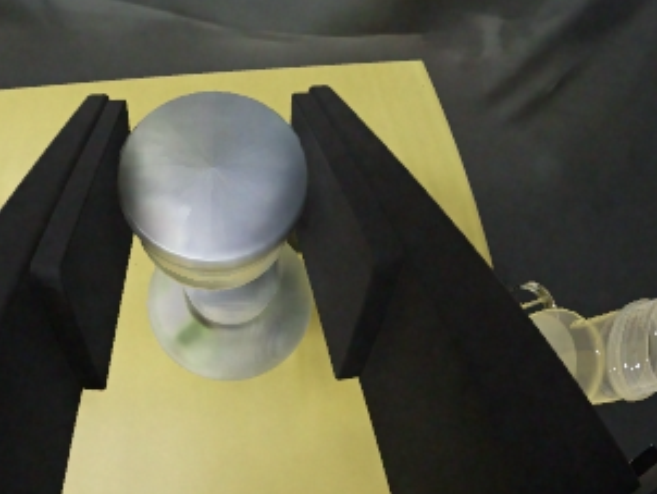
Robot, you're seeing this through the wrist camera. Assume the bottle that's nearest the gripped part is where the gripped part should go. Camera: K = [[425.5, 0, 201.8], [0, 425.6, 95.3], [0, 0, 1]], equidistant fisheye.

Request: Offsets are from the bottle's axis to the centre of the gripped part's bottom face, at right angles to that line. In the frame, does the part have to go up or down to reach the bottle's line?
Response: It has to go down in the frame.
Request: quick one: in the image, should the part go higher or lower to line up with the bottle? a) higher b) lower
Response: b
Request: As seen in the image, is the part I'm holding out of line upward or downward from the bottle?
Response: upward
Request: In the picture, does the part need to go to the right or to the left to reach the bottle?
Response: It needs to go to the right.
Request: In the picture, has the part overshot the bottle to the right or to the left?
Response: It has overshot to the left.
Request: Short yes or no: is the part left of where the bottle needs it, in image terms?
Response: Yes
